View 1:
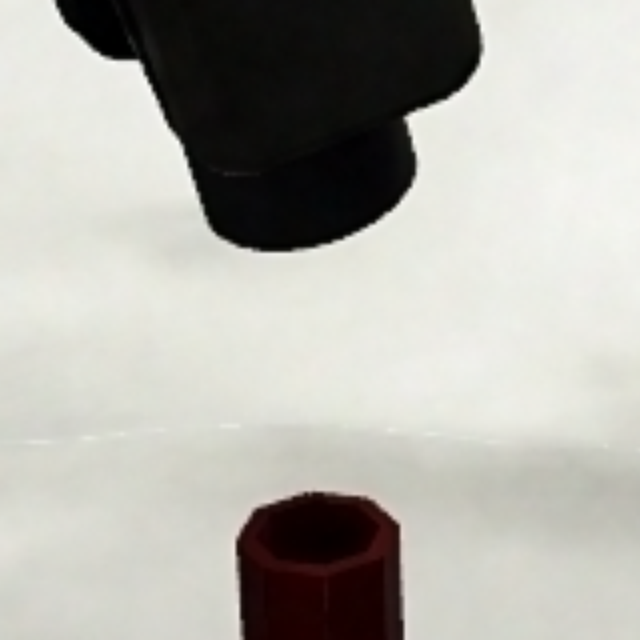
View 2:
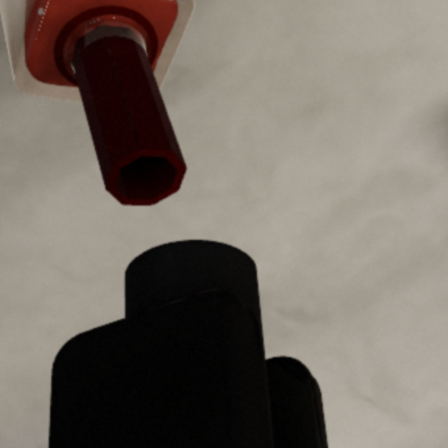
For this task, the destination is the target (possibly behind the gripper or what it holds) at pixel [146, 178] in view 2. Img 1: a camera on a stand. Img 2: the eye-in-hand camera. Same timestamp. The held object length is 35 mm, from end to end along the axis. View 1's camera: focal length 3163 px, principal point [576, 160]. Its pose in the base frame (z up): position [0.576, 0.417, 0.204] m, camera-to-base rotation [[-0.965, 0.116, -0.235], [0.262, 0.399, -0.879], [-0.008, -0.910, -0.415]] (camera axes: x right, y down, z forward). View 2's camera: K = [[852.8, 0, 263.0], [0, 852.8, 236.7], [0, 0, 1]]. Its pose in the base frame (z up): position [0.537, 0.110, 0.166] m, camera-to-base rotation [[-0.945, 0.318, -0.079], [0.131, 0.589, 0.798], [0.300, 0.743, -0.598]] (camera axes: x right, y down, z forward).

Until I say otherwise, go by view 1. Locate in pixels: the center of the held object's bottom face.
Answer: [312, 189]

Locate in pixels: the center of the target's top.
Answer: [318, 532]

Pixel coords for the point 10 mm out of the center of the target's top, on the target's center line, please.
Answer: [312, 419]

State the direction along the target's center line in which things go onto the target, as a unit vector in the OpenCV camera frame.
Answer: [0.01, 0.91, 0.42]

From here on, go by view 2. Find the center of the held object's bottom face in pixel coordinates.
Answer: [191, 273]

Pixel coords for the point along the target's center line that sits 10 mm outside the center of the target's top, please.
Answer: [161, 226]

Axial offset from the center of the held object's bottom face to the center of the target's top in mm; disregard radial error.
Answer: 25.6 mm

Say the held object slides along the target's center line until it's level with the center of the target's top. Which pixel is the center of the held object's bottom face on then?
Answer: [147, 138]

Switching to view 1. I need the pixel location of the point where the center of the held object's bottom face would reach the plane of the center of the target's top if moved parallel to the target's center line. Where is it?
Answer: [325, 478]

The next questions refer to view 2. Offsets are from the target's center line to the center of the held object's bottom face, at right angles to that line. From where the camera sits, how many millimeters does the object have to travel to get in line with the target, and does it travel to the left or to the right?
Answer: 1.9 mm, to the left

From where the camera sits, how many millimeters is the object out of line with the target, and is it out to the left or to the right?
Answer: 1.9 mm, to the right

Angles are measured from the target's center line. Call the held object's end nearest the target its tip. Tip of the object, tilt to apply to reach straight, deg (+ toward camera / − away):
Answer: -6°

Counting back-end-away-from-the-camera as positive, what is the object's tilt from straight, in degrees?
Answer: 6 degrees

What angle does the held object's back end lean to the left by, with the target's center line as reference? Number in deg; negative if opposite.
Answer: 13

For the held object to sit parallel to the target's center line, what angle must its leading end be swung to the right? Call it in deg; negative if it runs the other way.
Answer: -13

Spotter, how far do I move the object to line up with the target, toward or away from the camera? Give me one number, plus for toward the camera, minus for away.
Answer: -8.0 mm

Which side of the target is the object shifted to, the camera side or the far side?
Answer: The camera side, 8.0 mm.

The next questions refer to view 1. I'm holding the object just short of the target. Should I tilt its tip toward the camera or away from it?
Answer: Toward the camera.

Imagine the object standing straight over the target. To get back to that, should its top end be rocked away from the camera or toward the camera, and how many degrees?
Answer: Away from the camera, 7 degrees.

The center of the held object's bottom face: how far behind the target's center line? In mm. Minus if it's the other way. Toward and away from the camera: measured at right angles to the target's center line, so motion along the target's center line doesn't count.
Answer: 8.2

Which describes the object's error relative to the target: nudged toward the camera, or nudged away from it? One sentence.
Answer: It's nudged away from the camera.
